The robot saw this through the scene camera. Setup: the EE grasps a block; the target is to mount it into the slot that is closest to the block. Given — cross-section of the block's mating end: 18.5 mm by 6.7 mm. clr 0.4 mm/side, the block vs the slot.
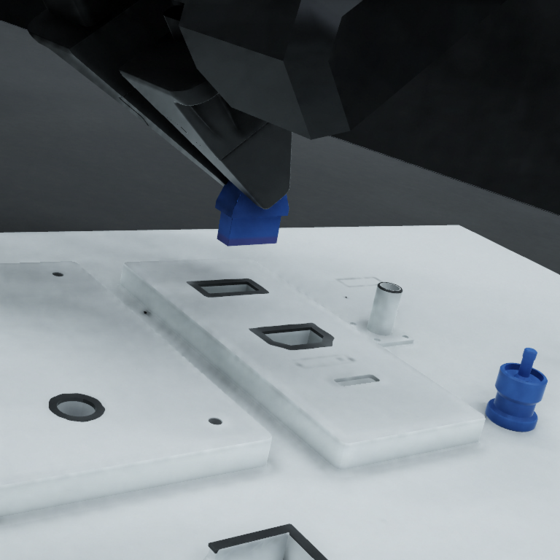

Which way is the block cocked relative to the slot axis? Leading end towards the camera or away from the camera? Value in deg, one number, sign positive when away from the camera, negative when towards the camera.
1

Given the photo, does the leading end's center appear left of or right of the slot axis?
Right

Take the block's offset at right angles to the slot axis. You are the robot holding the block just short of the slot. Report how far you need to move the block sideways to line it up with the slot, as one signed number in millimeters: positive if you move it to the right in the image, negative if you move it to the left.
-2.7 mm

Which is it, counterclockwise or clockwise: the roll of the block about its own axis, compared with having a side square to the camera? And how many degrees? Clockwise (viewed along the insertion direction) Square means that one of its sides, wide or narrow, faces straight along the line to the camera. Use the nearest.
36° counterclockwise

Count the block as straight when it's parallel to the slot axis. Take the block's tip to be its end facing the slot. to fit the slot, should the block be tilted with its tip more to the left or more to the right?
left

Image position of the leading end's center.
(246, 241)

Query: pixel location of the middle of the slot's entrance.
(228, 287)

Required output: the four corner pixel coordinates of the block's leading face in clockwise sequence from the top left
(216, 238), (265, 236), (276, 243), (227, 246)

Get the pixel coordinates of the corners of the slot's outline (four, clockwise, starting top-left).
(196, 284), (247, 281), (260, 290), (209, 293)

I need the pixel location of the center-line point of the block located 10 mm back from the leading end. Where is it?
(252, 210)

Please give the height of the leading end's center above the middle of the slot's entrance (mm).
16.0

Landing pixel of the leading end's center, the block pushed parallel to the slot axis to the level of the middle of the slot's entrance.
(237, 288)

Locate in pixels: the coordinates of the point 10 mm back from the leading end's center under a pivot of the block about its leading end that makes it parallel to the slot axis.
(253, 210)
